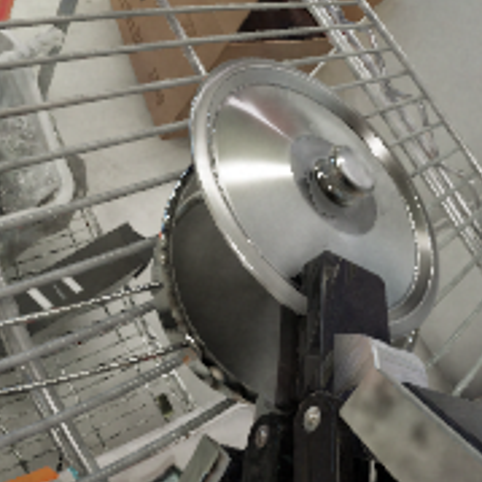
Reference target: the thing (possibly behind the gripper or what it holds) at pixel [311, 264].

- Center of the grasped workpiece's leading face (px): [325, 191]
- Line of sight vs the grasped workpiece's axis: 57.1 degrees
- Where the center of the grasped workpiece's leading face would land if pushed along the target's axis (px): [290, 217]
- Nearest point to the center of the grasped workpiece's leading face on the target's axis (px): [348, 241]
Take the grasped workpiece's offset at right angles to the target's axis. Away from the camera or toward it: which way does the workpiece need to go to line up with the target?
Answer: toward
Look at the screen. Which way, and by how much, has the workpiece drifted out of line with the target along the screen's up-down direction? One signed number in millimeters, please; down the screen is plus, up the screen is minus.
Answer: -16.5 mm
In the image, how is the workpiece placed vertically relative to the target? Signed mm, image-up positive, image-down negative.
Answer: +16.5 mm
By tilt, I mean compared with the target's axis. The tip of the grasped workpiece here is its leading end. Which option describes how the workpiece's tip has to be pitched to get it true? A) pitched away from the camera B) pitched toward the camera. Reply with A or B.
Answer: A
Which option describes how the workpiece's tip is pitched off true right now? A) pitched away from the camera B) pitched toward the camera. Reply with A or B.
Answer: B
